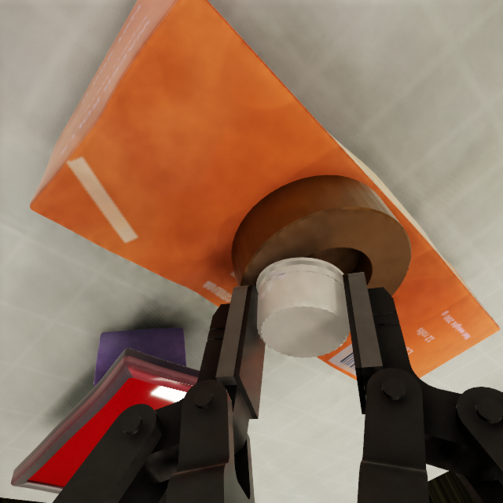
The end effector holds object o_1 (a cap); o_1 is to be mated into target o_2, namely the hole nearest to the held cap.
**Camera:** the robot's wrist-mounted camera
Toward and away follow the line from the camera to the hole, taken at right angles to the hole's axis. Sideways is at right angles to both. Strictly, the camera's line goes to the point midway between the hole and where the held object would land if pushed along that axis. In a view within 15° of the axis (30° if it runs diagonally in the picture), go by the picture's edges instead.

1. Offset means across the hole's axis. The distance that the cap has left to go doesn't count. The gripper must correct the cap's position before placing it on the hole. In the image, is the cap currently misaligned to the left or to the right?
To the left

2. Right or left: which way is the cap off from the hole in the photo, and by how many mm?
Left, 9.4 mm

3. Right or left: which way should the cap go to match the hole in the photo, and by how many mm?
Right, 9.4 mm

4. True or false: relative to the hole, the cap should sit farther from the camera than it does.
True

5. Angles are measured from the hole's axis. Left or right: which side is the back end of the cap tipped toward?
Left

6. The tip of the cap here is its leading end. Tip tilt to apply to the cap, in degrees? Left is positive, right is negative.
+14.7°
